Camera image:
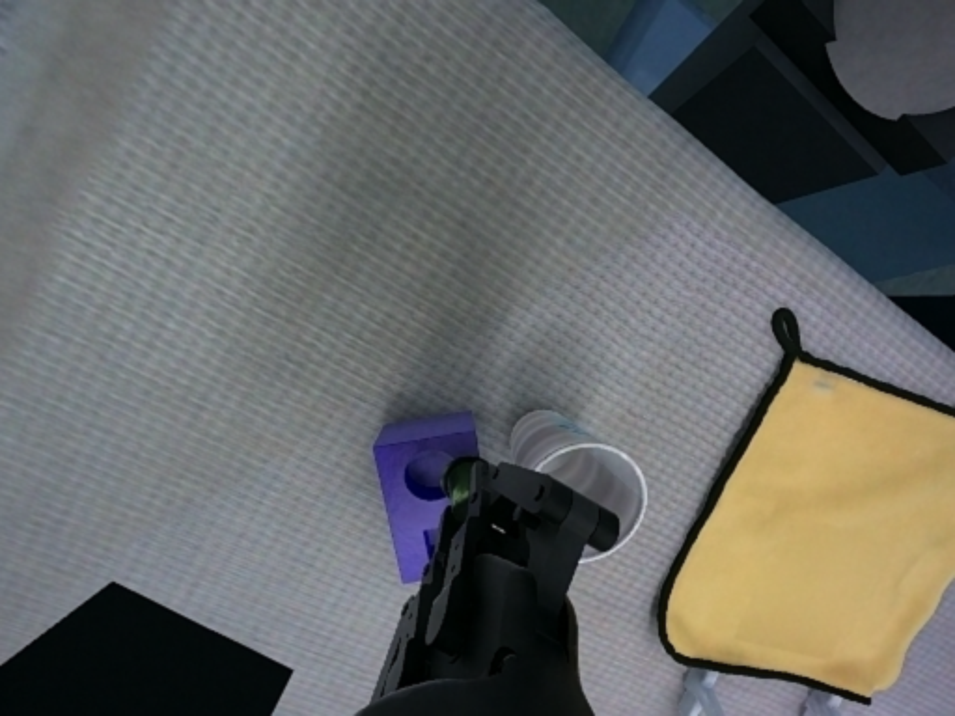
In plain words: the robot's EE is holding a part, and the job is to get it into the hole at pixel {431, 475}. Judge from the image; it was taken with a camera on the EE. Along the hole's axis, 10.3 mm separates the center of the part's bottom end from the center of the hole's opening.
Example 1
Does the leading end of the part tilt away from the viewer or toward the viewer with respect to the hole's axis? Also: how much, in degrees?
Toward, 3°
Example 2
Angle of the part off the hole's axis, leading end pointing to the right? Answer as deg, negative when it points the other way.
-3
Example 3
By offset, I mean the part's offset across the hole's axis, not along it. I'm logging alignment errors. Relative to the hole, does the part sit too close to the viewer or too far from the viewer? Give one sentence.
It sits too close to the viewer.
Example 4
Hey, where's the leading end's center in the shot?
(467, 478)
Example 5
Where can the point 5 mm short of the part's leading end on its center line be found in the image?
(468, 483)
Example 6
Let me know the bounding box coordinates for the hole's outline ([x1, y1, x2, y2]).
[403, 449, 459, 501]
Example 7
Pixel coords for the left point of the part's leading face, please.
(440, 480)
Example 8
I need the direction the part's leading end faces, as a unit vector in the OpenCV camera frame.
[-0.14, -0.24, 0.96]
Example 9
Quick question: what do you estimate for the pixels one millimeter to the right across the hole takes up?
1.5
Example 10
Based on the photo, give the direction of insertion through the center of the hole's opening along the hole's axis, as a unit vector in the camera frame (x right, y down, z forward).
[-0.09, -0.18, 0.98]
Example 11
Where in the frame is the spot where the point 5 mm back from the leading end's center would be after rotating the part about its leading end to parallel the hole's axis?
(468, 483)
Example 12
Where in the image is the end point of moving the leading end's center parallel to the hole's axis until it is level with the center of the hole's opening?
(466, 470)
